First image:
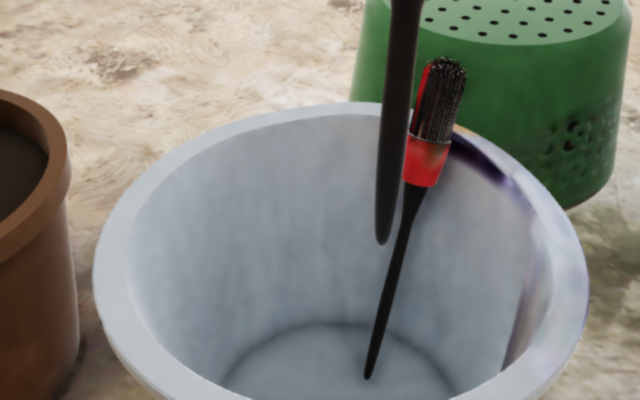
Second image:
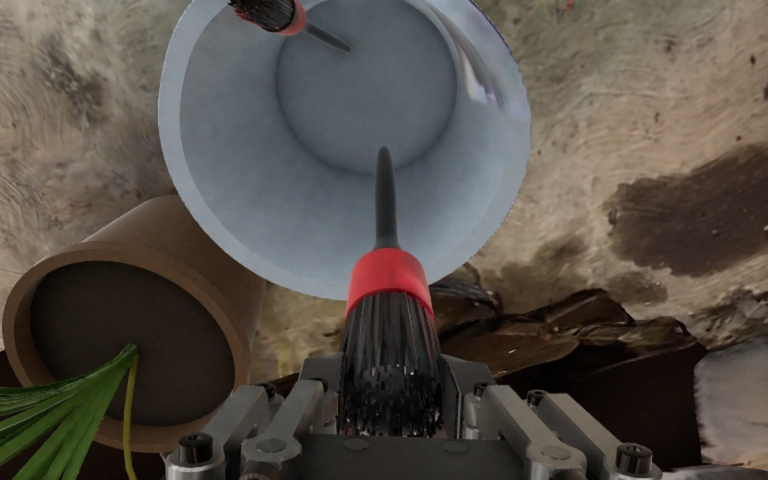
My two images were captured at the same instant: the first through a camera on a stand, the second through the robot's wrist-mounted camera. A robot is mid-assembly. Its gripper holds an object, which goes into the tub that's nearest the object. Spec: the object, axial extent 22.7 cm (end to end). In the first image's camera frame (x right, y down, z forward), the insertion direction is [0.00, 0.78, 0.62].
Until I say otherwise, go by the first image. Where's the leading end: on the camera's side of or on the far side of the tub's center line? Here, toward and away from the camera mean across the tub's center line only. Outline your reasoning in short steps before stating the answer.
The first image: leading end at [381, 241], tub at [342, 238]
The second image: leading end at [383, 149], tub at [342, 141]
Let g be the gap along the axis, d the offset away from the first image's camera, and s the offset to the right in the first image
s ≈ 17.7 mm
In the first image it looks -1.0 mm out along the axis: 0.75 g + 0.66 d - 0.02 s = -1.0
In the second image it looks 24.5 mm across the axis (right is positive): -0.97 d + 0.23 s = 24.5
Solving: g = 17.7 mm, d = -21.1 mm
Final answer: camera's side

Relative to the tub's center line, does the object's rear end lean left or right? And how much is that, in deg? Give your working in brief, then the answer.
Leading end at [381, 241]
50 mm back along its center line: [391, 155]
If it were straight, that would be at [387, 147]
The difference has a component of 3.5 px right
At about 2.55 px/mm, that's 3.5 / 2.55 = 1.4 mm
Its rear end leans asin(1.4 / 50) = 2° that way, so its leading end points left
Final answer: 2° right

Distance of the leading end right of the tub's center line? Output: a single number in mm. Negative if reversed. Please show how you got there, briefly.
Leading end at [381, 241], tub at [342, 238]
Gap along the axis ≈ 17.5 mm
Pushed straight in, it lands at [379, 271]
Its miss has a component of 38.5 px right
Scale that way ≈ 2.17 px/mm
Offset = 38.5 / 2.17 = 17.7 mm
Final answer: 17.7

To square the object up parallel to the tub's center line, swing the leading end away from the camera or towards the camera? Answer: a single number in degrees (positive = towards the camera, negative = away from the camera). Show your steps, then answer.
If it were straight, the object would be seen about 49° from end-on
It's seen about 43° from end-on
Its rear end leans 49 - 43 = 6° towards the camera, so its leading end points away from the camera
Final answer: 6
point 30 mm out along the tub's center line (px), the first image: [343, 188]
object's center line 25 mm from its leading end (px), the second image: [384, 166]
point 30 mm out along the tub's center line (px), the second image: [334, 158]
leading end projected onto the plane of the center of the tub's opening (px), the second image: [386, 140]
